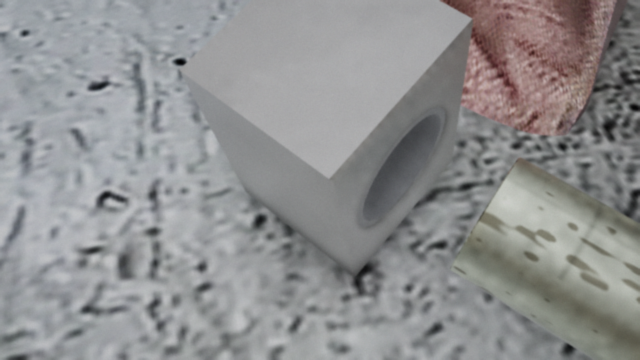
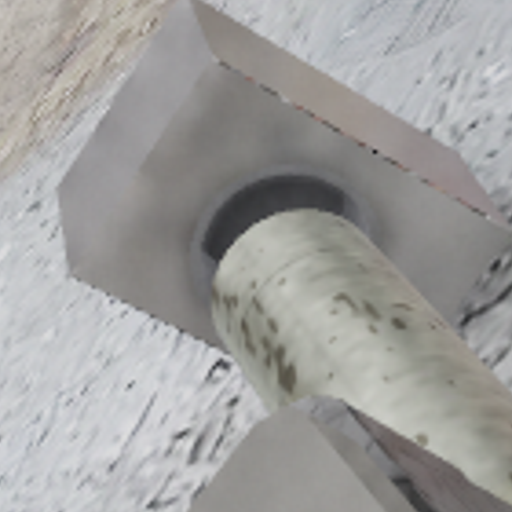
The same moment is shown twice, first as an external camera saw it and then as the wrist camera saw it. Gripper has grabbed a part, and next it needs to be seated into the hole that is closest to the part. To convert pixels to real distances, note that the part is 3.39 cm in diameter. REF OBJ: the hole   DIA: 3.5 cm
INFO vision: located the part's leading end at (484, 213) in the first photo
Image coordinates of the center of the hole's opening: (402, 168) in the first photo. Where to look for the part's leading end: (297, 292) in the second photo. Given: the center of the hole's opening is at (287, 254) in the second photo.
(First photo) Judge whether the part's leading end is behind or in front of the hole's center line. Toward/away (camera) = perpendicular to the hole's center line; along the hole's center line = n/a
in front
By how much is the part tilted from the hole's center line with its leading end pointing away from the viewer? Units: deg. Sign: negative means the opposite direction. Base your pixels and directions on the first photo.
-6.1
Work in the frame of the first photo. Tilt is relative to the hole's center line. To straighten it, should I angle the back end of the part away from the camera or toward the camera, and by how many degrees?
Toward the camera, 6.1 degrees
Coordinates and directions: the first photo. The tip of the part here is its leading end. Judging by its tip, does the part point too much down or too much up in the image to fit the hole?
down
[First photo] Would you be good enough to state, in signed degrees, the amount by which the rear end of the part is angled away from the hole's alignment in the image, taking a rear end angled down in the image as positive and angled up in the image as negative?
-3.5°
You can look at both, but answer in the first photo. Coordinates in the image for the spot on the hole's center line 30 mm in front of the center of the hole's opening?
(495, 231)
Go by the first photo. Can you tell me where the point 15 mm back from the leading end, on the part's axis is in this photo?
(537, 244)
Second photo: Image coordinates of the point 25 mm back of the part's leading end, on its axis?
(336, 342)
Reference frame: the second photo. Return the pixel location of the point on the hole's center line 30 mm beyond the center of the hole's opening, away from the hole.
(312, 315)
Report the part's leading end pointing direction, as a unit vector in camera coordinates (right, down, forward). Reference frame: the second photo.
[-0.40, -0.33, 0.85]
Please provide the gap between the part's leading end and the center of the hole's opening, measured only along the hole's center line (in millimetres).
25
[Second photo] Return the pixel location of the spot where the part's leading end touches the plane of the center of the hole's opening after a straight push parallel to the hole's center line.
(277, 242)
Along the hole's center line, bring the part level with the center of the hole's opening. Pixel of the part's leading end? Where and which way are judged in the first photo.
(405, 160)
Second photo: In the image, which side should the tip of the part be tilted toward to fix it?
Right
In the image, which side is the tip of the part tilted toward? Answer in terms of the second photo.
Left
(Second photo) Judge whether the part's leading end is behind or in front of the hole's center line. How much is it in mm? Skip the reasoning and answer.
3 mm in front
